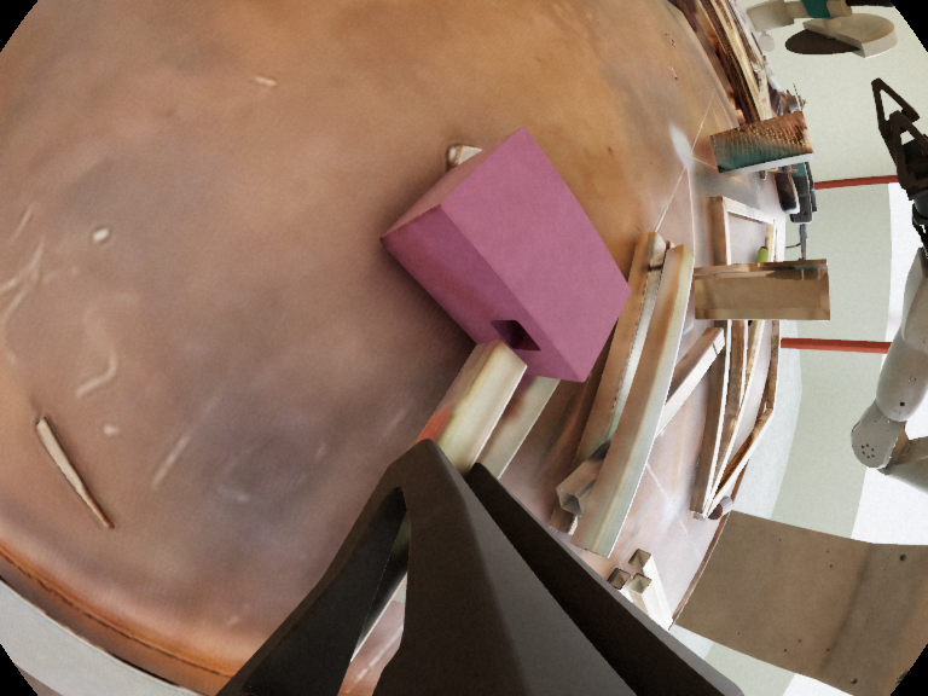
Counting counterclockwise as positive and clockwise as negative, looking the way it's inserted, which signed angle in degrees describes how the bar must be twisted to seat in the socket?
-7.2°
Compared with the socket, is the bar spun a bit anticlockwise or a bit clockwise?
anticlockwise
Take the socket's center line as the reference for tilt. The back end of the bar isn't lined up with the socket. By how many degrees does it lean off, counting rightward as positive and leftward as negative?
+3.8°
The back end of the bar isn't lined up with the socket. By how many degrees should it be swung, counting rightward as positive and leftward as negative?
-3.8°
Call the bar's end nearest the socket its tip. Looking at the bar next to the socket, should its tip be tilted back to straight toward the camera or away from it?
Its tip should be tilted back toward the camera.
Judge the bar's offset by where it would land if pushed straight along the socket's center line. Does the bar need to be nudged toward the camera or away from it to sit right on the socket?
Toward it
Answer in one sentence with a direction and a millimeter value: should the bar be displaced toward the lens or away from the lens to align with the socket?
It should be displaced 2.6 mm toward the lens.
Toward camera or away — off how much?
2.6 mm away from the camera.
